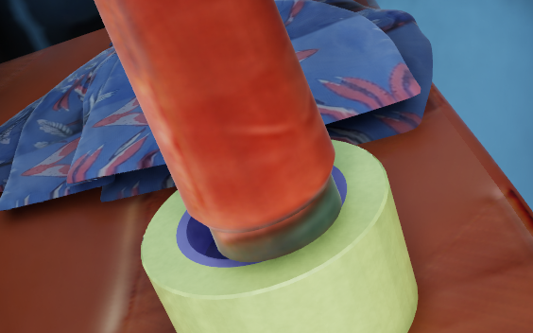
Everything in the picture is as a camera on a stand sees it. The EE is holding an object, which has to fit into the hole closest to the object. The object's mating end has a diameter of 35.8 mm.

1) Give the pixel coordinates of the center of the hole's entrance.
(259, 207)
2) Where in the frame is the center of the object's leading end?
(277, 219)
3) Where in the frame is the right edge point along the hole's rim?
(333, 179)
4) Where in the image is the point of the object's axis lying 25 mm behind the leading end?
(239, 129)
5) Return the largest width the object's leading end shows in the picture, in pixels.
133
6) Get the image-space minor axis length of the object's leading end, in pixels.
67
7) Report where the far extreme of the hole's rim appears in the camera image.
(246, 172)
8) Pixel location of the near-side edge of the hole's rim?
(275, 250)
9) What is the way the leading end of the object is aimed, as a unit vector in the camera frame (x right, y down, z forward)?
[0.36, 0.82, 0.45]
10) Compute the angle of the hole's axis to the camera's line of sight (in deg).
58
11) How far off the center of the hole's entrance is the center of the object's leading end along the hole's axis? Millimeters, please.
2 mm
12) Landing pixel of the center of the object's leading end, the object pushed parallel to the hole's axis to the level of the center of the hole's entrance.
(280, 225)
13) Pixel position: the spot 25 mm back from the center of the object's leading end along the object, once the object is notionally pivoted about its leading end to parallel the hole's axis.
(244, 130)
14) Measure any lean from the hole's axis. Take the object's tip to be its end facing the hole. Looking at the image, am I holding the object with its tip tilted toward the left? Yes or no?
No
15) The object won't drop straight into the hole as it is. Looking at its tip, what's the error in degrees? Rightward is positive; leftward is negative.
+2°
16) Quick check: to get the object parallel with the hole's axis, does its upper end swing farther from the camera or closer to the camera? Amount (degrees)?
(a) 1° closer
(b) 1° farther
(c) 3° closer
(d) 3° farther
c
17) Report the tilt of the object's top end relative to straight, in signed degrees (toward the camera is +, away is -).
-3°
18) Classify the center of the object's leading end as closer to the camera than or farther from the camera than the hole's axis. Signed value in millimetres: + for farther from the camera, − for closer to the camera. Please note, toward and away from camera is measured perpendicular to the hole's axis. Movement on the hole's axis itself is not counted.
-11
